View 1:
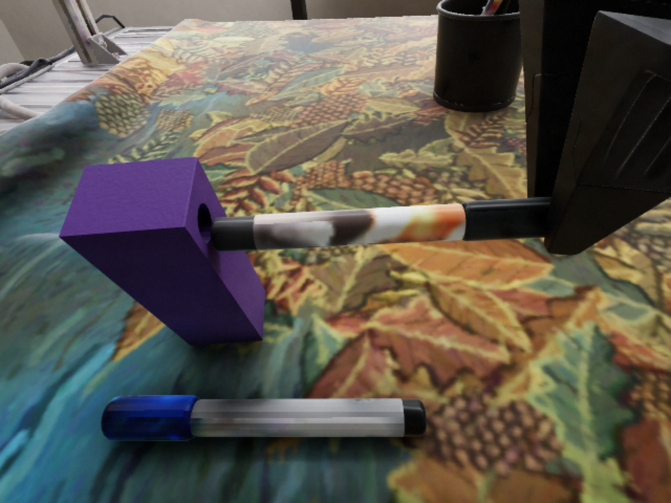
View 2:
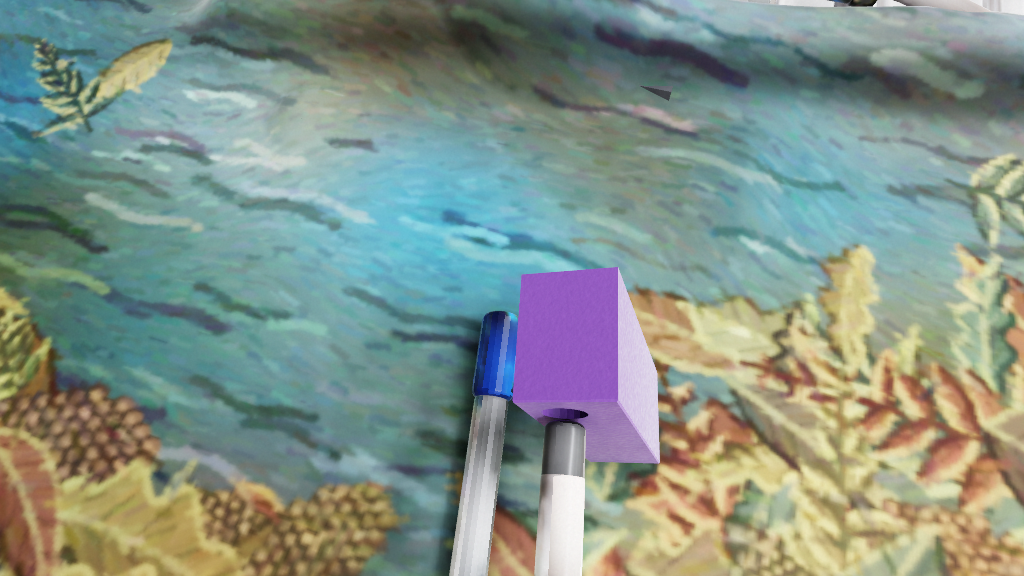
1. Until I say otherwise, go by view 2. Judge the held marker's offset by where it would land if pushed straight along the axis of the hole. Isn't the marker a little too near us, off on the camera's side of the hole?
No
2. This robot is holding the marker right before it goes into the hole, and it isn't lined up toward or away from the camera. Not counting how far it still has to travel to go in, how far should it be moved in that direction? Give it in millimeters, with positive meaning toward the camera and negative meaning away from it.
+6 mm
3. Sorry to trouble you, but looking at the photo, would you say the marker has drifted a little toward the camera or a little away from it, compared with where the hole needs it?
away
